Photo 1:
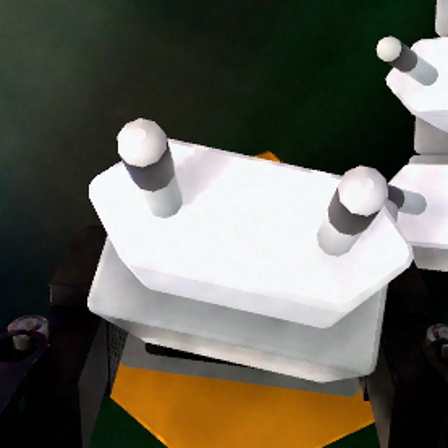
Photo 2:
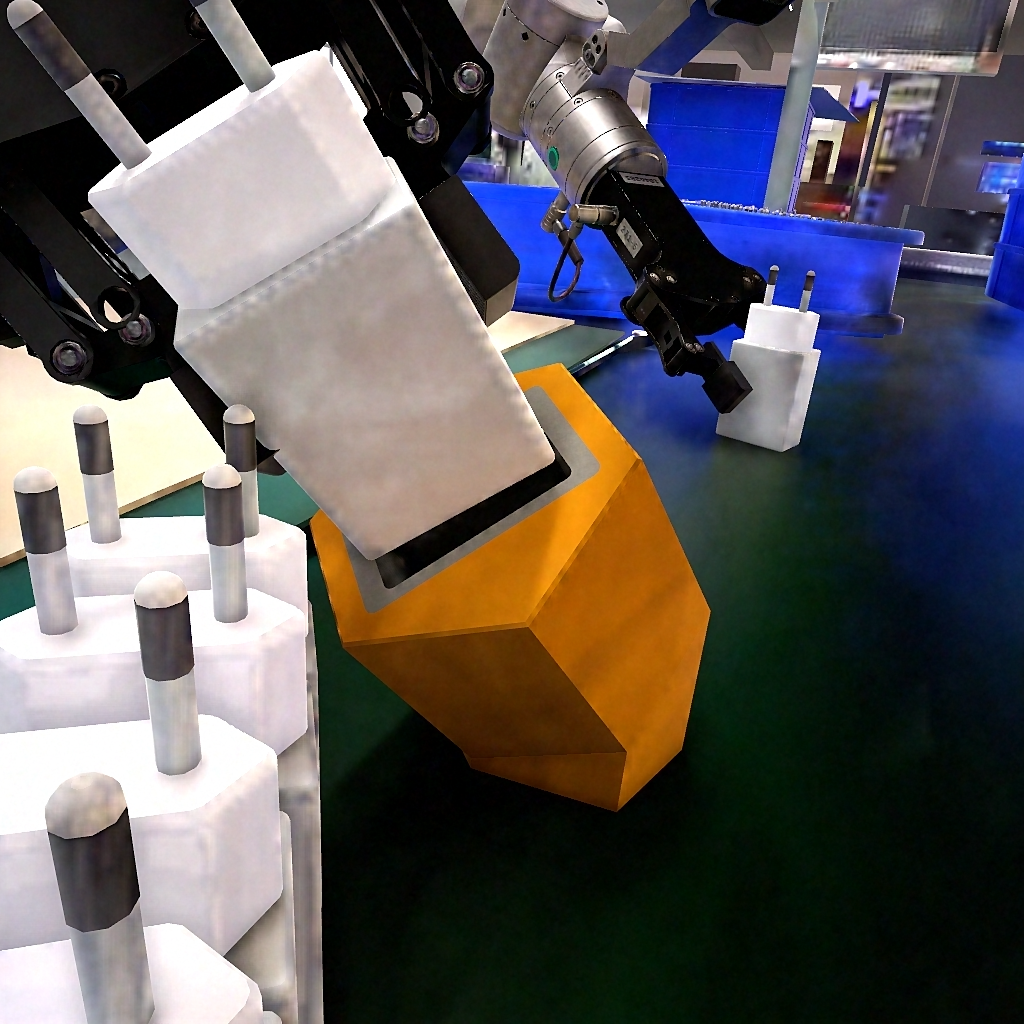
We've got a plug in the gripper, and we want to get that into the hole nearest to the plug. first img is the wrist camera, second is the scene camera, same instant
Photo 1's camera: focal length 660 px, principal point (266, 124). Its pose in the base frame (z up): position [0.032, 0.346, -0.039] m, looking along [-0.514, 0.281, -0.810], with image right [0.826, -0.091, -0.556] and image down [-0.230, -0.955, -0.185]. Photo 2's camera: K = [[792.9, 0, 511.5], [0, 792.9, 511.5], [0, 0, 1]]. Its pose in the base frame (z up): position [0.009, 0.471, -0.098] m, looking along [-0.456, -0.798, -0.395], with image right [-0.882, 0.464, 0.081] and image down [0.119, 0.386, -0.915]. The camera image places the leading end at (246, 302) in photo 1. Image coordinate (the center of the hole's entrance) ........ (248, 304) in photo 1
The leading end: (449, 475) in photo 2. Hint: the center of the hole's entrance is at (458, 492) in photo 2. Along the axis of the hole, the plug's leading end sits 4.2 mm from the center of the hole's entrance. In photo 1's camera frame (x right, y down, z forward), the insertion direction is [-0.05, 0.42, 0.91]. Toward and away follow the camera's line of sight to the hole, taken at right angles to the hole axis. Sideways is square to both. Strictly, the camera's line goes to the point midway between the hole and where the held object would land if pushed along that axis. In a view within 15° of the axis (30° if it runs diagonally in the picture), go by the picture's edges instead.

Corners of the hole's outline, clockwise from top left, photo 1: (165, 234), (345, 258), (336, 379), (143, 353)
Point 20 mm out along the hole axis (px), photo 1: (250, 284)
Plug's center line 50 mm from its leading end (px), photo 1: (248, 251)
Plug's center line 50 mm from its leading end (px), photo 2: (281, 236)
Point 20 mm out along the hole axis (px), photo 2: (404, 418)
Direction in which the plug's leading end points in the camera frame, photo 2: [0.41, 0.62, 0.67]
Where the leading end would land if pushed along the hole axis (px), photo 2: (460, 489)
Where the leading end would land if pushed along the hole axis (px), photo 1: (245, 306)

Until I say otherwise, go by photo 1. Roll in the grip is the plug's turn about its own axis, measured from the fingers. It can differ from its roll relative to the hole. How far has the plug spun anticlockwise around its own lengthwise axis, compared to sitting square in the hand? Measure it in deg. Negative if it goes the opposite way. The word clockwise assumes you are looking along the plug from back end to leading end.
-11

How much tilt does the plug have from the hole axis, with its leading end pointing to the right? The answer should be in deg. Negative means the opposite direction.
1

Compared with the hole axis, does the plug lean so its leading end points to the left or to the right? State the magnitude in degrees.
Right, 1°

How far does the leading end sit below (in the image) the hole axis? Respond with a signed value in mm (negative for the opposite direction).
0.4

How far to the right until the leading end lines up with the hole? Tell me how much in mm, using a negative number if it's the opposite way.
0.5

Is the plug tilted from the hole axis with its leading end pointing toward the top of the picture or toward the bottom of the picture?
Up

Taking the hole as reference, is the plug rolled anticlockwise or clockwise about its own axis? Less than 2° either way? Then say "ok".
Clockwise

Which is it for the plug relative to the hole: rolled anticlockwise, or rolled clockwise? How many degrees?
Clockwise, 5°
